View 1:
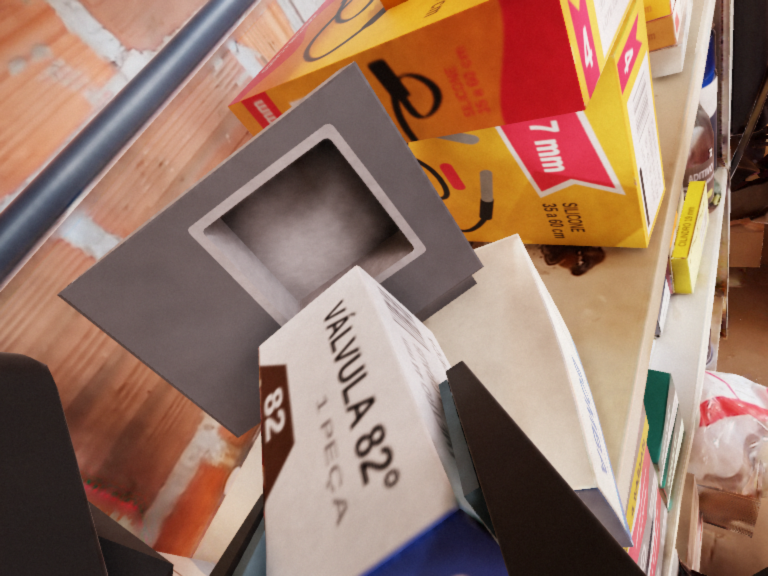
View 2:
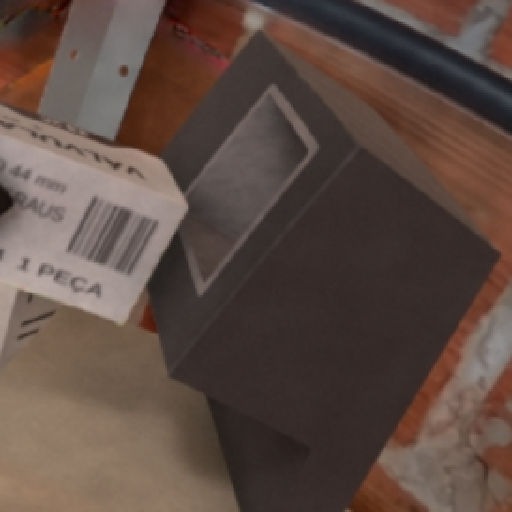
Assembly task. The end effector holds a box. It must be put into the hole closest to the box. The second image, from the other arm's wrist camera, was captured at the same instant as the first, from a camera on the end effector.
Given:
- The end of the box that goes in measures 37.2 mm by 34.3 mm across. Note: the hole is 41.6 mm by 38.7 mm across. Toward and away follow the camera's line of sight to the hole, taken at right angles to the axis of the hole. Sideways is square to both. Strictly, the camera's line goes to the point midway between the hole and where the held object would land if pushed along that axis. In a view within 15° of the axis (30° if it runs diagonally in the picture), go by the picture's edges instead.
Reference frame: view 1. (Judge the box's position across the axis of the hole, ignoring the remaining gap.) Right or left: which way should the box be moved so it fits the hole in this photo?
left
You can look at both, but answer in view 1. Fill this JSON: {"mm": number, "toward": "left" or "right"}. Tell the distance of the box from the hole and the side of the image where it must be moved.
{"mm": 5, "toward": "left"}
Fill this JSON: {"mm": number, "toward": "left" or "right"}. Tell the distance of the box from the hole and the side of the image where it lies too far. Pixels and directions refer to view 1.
{"mm": 5, "toward": "right"}
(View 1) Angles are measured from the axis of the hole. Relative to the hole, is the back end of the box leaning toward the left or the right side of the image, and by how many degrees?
Toward the right side, 3 degrees
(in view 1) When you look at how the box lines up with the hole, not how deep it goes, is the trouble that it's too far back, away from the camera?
Yes
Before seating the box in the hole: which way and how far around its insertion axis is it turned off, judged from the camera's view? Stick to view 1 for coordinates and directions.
counterclockwise 5°
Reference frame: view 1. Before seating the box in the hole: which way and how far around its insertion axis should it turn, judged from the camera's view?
clockwise 5°
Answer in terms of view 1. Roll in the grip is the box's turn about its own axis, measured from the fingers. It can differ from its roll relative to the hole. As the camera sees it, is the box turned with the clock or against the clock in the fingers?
against
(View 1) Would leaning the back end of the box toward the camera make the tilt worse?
No
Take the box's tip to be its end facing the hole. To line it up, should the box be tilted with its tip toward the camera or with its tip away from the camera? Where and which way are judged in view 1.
Tilt it 5° with its tip away from the camera.
